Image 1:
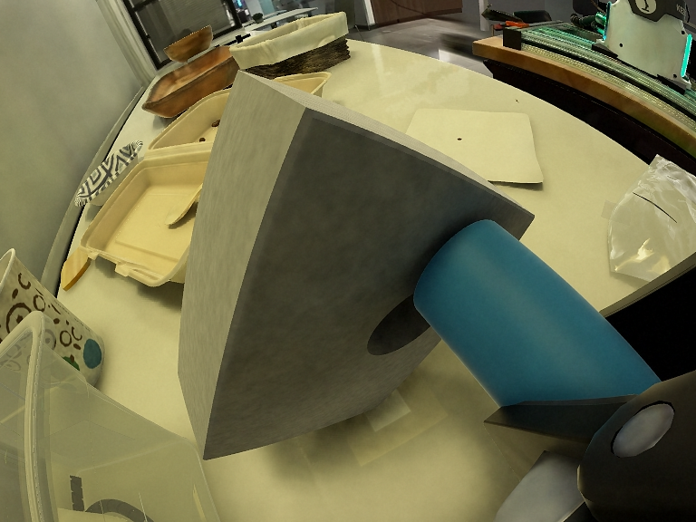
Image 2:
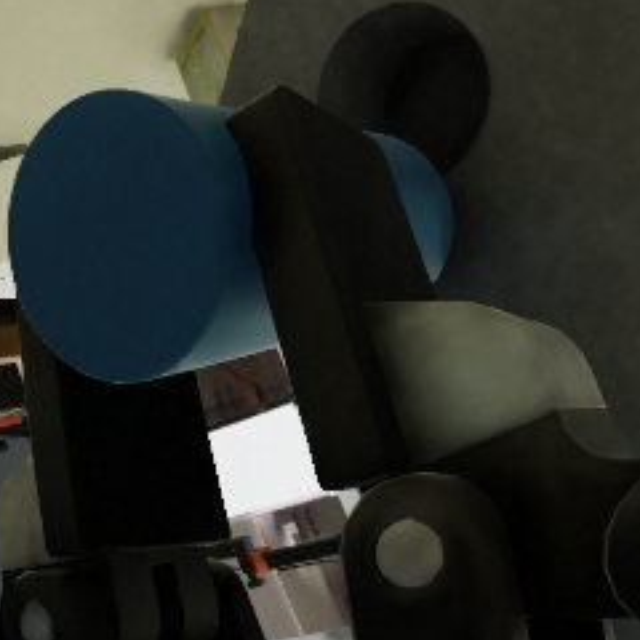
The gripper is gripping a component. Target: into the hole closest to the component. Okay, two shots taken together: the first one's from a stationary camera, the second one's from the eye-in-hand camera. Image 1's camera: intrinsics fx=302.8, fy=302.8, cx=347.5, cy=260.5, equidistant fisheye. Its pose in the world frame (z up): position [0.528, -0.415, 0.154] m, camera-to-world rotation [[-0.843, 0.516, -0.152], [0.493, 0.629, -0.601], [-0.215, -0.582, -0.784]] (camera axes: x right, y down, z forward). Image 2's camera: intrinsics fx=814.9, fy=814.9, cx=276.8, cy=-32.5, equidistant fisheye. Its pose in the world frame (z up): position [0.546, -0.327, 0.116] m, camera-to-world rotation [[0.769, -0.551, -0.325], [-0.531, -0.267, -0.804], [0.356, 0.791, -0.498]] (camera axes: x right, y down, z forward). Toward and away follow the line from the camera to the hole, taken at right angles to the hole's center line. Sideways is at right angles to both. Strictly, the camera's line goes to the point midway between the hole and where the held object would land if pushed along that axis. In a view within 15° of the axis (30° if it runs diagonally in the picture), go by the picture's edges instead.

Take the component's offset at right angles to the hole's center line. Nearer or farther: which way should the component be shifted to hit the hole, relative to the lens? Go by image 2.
Nearer
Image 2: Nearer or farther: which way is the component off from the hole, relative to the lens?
Farther
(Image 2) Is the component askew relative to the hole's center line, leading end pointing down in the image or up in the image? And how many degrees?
Up, 1°
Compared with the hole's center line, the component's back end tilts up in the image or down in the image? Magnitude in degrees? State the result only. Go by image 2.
Down, 1°
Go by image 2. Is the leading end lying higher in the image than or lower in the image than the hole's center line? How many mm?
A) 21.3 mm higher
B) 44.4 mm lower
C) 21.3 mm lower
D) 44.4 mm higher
C
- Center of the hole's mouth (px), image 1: x=412, y=321
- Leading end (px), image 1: x=458, y=268
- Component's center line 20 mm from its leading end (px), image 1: x=516, y=325
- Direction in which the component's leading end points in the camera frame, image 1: [-0.48, -0.61, 0.63]
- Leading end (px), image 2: x=366, y=224
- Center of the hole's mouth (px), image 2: x=399, y=93
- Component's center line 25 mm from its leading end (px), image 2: x=284, y=230
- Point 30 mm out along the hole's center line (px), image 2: x=304, y=61
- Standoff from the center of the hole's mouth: 2.2 mm
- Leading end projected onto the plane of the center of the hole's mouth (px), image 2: x=372, y=224
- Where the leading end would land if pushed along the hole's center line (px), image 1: x=452, y=262
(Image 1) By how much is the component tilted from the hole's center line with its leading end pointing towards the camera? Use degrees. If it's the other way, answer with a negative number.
-2
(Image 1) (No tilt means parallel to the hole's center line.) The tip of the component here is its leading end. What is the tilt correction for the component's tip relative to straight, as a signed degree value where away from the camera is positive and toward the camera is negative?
-2°
